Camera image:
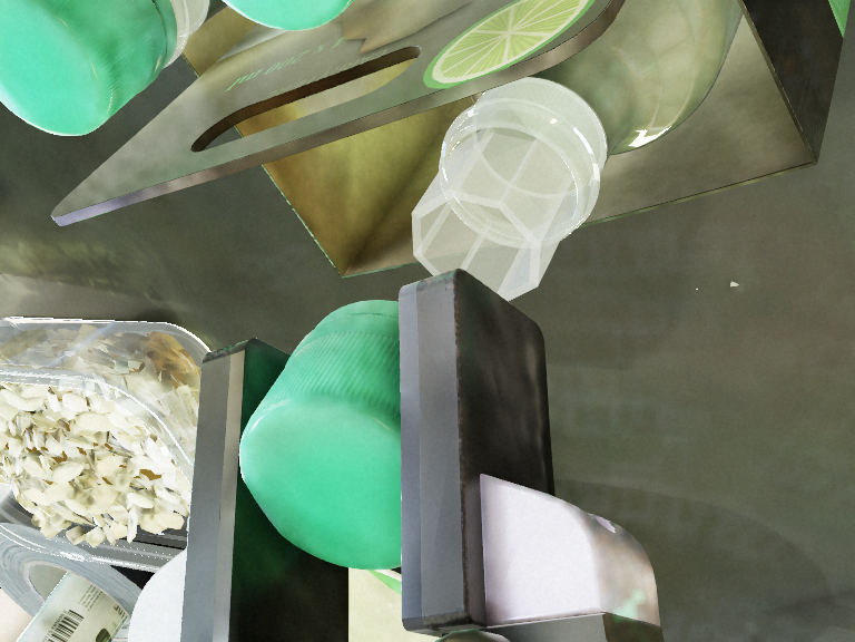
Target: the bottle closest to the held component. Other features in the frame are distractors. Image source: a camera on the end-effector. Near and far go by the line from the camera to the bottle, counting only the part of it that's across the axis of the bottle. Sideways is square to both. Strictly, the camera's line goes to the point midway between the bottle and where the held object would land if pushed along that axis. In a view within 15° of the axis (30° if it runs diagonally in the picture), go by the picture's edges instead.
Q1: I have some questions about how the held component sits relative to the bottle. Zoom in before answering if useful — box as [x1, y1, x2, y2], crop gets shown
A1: [180, 130, 650, 600]
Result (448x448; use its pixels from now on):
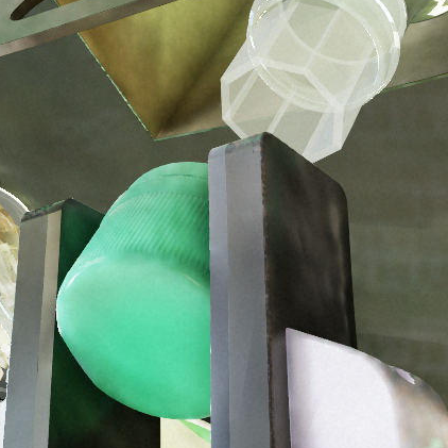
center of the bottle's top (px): (280, 113)
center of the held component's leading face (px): (207, 242)
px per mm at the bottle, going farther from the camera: 4.7
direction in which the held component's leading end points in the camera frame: [0.29, -0.53, 0.80]
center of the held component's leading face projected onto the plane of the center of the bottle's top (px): (279, 114)
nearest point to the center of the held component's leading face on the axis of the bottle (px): (207, 241)
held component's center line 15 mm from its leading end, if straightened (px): (159, 327)

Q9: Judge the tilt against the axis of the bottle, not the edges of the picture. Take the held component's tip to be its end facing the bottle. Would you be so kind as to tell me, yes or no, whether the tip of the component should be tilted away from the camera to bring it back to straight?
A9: No

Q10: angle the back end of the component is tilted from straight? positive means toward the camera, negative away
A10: +12°

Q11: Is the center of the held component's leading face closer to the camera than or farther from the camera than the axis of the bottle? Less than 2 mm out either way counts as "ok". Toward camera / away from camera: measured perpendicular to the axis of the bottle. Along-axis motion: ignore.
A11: ok

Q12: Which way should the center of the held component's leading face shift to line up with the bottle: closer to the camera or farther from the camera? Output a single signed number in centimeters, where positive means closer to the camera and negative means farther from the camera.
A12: +0.01
